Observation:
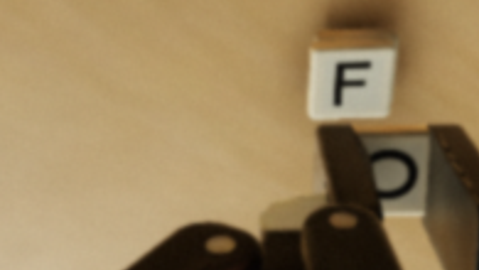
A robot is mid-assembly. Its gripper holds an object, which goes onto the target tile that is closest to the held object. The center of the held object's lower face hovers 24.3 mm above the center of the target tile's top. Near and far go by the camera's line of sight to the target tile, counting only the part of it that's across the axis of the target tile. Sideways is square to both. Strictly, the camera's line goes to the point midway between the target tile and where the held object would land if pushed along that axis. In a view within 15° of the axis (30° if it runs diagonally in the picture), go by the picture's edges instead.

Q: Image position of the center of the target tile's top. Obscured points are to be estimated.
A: [352, 84]

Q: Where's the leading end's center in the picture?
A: [384, 166]

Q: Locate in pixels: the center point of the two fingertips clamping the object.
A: [384, 168]

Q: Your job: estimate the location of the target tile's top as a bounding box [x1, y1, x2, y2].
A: [308, 45, 398, 121]

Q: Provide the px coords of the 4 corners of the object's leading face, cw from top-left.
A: [339, 123], [434, 122], [427, 207], [335, 208]

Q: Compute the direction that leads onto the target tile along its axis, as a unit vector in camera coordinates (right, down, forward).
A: [-0.08, -0.49, 0.87]

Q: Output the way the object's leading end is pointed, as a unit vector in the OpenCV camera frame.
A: [-0.02, -0.33, 0.94]

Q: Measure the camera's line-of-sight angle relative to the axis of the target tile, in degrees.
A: 32

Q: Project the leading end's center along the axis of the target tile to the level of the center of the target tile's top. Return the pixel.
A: [359, 103]

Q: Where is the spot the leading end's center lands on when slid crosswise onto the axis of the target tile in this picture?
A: [376, 145]

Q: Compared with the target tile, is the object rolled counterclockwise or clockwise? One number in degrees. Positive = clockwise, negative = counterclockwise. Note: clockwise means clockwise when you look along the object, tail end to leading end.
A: 0

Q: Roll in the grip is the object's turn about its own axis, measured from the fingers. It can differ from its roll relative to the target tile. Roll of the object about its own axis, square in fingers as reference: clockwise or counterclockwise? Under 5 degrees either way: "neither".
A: neither

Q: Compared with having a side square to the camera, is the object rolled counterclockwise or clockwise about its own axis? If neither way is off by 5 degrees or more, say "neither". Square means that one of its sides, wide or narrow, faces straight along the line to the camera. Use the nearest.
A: clockwise

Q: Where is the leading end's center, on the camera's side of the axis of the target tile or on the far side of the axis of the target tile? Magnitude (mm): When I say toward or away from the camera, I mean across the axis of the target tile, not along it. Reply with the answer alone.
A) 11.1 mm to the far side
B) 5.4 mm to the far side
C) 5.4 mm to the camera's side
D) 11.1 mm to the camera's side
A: B

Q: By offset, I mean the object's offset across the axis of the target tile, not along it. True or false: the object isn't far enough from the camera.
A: False

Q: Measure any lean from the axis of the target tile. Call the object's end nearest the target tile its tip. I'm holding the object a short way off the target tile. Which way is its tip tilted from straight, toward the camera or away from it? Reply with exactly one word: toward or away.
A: away

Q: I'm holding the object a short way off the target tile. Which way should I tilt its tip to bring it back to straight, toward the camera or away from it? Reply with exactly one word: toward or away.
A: toward
